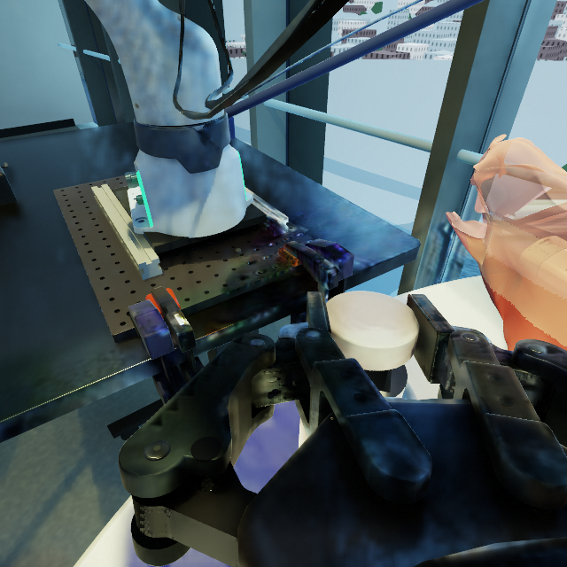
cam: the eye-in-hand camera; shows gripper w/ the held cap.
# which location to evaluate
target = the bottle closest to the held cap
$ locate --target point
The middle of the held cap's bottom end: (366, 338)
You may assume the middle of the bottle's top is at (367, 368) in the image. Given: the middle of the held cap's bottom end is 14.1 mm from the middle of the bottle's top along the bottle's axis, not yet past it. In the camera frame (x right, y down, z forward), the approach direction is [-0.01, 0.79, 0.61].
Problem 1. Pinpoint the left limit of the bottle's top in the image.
(328, 358)

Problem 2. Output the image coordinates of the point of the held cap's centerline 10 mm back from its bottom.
(369, 319)

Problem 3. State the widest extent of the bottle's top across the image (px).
82

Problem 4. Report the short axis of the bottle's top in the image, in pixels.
59

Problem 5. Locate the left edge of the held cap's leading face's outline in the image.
(321, 328)

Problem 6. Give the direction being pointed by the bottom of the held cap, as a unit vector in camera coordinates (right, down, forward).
[-0.02, 0.86, 0.51]

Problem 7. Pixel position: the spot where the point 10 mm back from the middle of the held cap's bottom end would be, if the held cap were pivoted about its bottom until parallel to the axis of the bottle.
(369, 321)

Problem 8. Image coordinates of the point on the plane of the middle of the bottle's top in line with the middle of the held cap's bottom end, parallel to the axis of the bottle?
(361, 360)

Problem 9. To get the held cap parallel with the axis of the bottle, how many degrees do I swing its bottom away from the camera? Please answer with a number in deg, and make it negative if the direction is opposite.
6

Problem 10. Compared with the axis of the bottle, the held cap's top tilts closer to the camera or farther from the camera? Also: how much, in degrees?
6 deg farther

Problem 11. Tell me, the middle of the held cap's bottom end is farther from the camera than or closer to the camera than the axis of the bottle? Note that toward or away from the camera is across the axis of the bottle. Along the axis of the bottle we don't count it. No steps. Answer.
farther

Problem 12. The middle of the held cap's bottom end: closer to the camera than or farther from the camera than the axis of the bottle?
farther

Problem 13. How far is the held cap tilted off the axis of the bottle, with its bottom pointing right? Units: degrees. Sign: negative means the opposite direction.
1

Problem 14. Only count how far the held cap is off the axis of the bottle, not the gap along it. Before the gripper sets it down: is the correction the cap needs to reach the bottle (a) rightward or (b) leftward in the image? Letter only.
a

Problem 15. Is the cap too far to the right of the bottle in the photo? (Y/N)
N
